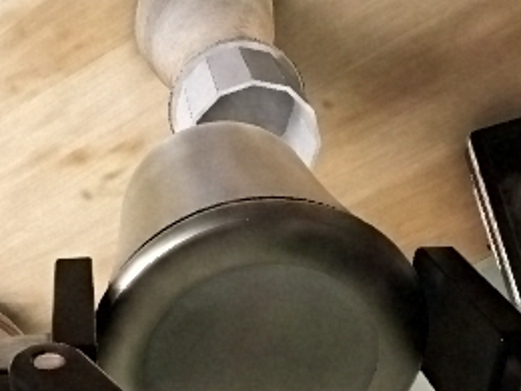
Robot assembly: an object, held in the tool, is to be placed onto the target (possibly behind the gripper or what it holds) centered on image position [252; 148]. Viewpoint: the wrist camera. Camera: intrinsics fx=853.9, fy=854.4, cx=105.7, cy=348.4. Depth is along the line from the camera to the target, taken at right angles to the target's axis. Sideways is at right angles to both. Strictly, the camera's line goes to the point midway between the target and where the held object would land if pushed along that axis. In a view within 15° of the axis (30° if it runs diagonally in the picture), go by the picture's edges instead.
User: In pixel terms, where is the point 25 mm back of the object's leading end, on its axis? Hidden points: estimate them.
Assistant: [230, 264]
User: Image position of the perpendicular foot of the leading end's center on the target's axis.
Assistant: [286, 233]
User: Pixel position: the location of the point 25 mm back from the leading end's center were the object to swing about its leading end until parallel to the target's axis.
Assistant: [228, 260]
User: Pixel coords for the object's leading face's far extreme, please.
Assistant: [242, 289]
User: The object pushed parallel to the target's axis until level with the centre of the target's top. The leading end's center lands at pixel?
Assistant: [195, 131]
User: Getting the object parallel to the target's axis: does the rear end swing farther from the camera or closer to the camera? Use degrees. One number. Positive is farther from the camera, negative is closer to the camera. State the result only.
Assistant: -3
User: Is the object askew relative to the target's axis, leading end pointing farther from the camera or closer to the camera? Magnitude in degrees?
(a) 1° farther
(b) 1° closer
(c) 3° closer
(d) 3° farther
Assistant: c
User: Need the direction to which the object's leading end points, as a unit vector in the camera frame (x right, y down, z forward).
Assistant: [-0.03, -0.59, 0.81]
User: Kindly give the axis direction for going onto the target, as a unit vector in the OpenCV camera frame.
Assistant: [0.00, -0.55, 0.83]
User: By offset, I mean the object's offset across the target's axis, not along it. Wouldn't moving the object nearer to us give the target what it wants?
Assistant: No
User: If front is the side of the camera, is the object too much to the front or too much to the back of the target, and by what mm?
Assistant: Too much to the front, 11.8 mm.
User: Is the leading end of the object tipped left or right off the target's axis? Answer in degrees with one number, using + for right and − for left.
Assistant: -1
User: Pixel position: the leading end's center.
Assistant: [216, 213]
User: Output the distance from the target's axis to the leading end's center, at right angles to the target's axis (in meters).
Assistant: 0.0189
